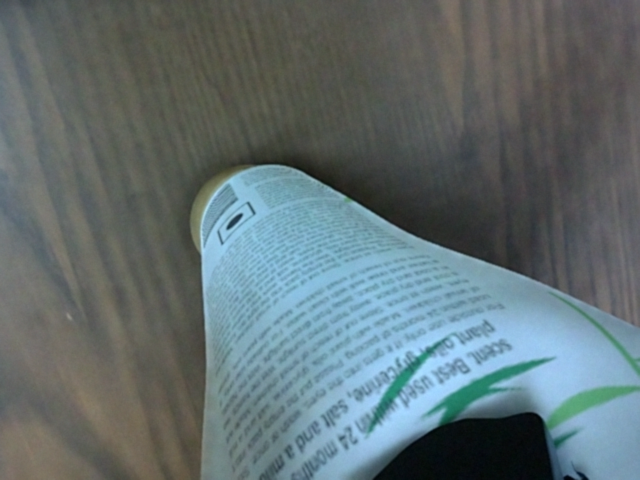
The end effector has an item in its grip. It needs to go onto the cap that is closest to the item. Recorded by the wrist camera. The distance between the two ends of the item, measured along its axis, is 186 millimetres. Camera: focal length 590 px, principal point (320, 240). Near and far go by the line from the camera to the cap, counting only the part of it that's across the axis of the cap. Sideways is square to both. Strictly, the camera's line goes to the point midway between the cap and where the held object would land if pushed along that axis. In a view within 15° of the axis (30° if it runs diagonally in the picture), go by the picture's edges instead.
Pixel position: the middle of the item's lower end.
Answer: (269, 231)
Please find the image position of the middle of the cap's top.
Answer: (262, 228)
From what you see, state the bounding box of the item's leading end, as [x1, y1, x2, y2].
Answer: [200, 164, 335, 294]
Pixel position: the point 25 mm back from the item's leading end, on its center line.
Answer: (281, 251)
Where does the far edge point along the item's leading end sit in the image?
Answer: (327, 258)
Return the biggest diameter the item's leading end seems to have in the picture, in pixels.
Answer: 135
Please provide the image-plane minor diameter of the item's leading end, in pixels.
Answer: 128
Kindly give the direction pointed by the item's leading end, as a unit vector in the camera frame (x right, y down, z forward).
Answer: [-0.23, -0.26, 0.94]
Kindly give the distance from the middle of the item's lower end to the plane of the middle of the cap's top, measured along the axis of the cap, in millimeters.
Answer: 11
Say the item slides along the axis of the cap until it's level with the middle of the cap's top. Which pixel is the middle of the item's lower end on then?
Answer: (261, 227)
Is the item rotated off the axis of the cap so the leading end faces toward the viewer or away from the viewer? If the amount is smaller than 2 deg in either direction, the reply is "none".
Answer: away
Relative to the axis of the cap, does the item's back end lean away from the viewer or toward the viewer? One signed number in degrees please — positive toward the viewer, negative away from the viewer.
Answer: 5
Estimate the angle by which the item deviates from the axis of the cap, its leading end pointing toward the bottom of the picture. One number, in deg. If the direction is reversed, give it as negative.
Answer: -9
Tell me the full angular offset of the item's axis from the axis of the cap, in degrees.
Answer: 11
